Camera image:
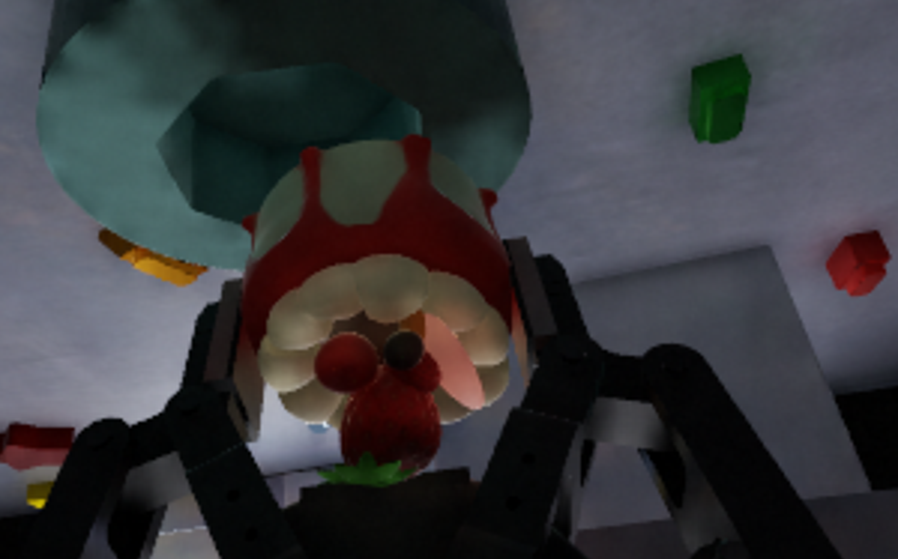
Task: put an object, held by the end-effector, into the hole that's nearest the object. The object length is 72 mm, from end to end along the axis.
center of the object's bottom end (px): (371, 242)
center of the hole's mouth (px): (294, 160)
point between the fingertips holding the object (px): (379, 287)
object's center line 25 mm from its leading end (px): (377, 309)
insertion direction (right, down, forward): [-0.10, -0.87, 0.49]
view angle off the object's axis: 41°
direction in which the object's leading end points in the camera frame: [-0.06, -0.67, 0.74]
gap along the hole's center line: 19.4 mm
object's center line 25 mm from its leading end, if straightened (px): (380, 327)
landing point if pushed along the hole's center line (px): (364, 183)

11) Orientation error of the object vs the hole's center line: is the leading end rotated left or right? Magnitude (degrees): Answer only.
right, 2°

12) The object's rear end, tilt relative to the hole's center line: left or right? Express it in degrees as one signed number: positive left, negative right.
2

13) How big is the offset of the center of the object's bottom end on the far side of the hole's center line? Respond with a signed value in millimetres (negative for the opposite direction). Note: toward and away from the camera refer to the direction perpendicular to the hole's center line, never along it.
13.0

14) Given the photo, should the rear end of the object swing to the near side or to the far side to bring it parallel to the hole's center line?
far side

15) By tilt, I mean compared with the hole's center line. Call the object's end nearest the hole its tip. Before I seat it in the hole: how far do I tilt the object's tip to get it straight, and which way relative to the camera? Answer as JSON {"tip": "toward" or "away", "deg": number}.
{"tip": "toward", "deg": 18}

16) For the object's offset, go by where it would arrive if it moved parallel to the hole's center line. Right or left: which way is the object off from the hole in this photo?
It's off to the right.

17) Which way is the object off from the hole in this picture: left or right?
right
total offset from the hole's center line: 22.7 mm
